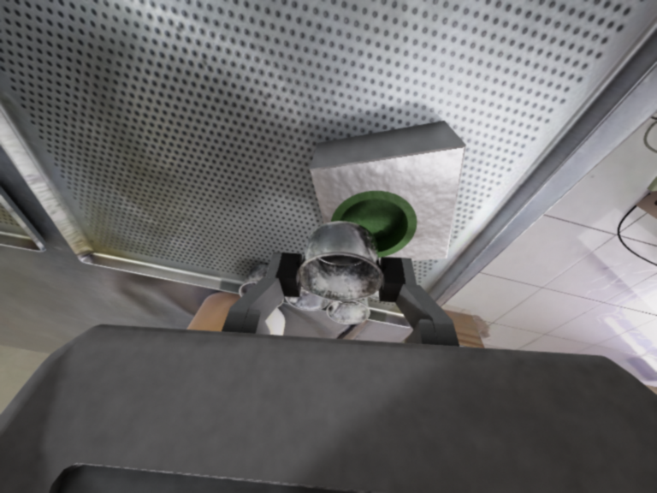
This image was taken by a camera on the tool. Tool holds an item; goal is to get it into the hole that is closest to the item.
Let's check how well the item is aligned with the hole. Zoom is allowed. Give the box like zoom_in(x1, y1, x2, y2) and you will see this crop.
zoom_in(220, 90, 430, 300)
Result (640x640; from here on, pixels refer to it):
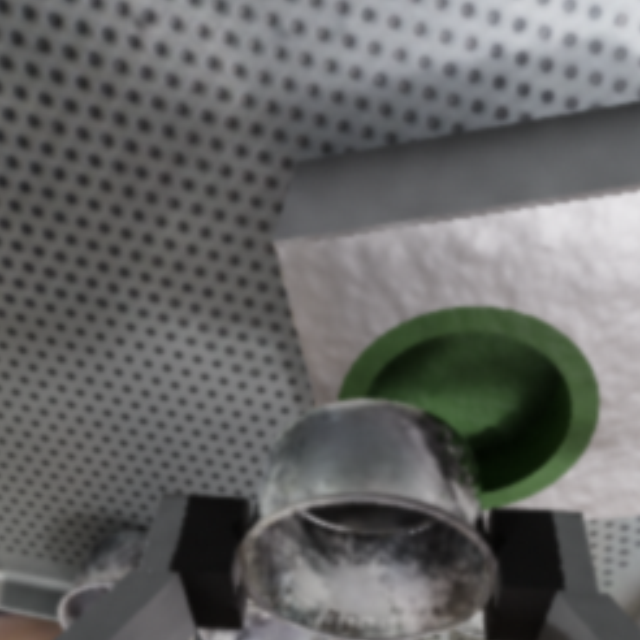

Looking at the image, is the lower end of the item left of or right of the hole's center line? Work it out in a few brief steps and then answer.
Leading end at [370, 471], hole at [464, 420]
Gap along the axis ≈ 16.9 mm
Pushed straight in, it lands at [374, 415]
Its miss has a component of 90.5 px left
Scale that way ≈ 5.0 px/mm
Offset = 90.5 / 5.0 = 18.1 mm
Answer: left

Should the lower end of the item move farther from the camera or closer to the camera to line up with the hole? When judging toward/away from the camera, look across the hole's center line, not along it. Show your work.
Leading end at [370, 471], hole at [464, 420]
Gap along the axis ≈ 16.9 mm
Pushed straight in, it lands at [374, 415]
Its miss has a component of 7.0 px closer to the camera
Scale that way ≈ 3.92 px/mm
Offset = 7.0 / 3.92 = 1.8 mm
Answer: farther

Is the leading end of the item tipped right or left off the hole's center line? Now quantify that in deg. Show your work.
Leading end at [370, 471]
20 mm back along its center line: [366, 560]
If it were straight, that would be at [365, 552]
The difference has a component of 0.3 px left
At about 5.98 px/mm, that's 0.3 / 5.98 = 0.1 mm
Its rear end leans asin(0.1 / 20) = 0° that way
Answer: 0°

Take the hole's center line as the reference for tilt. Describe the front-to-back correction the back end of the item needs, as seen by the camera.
Leaning toward the camera

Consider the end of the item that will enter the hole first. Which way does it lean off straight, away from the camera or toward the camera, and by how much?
Toward the camera, 6°
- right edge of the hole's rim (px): [571, 418]
